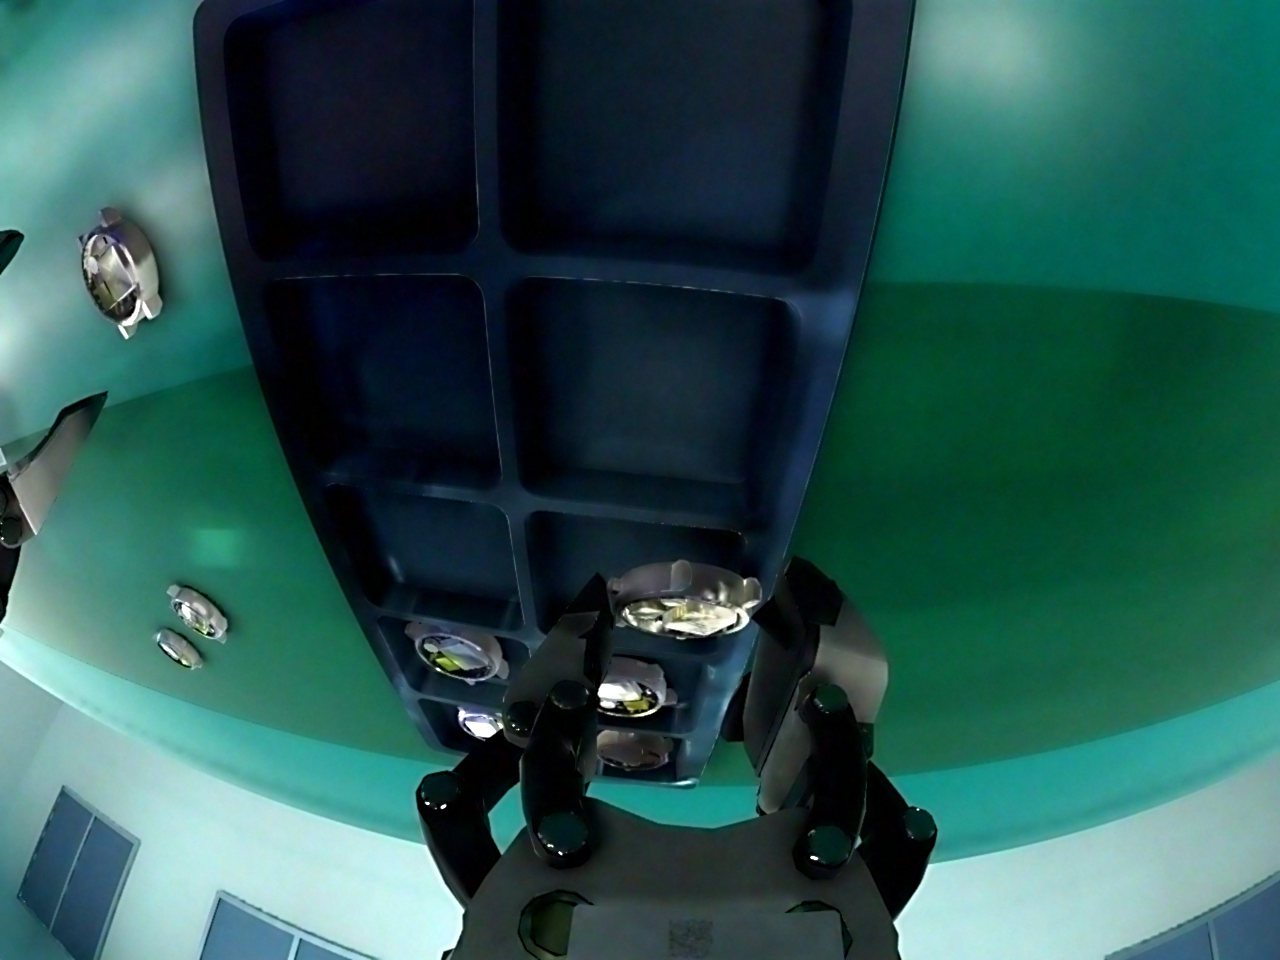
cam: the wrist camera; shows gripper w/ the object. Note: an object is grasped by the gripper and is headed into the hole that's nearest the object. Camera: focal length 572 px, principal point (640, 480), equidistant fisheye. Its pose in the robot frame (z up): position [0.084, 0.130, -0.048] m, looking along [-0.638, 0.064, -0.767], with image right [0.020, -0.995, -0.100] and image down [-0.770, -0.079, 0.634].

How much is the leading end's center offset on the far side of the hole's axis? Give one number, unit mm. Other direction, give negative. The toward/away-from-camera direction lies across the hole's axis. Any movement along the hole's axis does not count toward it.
-18

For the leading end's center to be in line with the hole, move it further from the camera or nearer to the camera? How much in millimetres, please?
18 mm further

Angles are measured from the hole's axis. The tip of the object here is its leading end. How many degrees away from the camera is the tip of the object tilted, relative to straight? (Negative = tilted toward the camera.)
-18.4°

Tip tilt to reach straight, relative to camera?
18.4° away from the camera.

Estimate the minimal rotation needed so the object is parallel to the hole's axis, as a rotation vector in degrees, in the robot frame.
[-1, 18, 0]

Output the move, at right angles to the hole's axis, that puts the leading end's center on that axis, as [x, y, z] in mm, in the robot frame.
[-17.4, 15.6, 0.0]

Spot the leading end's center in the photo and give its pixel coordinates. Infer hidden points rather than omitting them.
(684, 585)

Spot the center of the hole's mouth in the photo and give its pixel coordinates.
(631, 593)

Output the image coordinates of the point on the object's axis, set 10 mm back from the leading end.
(682, 619)

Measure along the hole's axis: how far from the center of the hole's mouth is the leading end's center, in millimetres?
10 mm

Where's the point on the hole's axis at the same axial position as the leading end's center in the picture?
(627, 618)

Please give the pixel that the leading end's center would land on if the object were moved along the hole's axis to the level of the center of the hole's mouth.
(686, 559)
